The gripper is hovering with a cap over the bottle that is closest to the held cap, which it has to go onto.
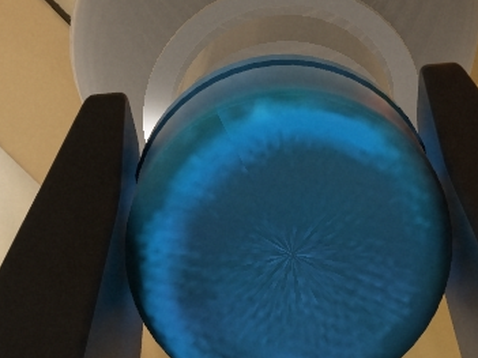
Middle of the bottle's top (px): (284, 150)
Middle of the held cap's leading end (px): (284, 201)
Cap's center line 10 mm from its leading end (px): (289, 232)
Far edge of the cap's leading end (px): (305, 341)
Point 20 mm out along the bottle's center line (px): (297, 234)
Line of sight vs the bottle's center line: 24°
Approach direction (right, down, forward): [-0.08, -0.30, 0.95]
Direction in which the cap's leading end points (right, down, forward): [-0.07, -0.16, 0.98]

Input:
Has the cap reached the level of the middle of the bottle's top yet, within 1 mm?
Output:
No
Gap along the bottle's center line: 8.0 mm
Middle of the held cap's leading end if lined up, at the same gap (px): (289, 181)
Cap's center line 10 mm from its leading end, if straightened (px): (290, 246)
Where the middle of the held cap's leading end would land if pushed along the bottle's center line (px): (279, 169)

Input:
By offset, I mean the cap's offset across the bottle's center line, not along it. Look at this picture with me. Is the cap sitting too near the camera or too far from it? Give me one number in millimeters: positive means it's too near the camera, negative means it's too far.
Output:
-2.3 mm

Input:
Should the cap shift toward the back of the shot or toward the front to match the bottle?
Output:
Toward the front

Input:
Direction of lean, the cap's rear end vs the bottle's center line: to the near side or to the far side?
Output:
Near side

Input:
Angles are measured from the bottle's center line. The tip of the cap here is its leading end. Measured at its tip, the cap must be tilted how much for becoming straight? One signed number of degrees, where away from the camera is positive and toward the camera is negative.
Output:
-9°

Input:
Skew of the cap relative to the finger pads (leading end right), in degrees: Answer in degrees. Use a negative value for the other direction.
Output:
-1
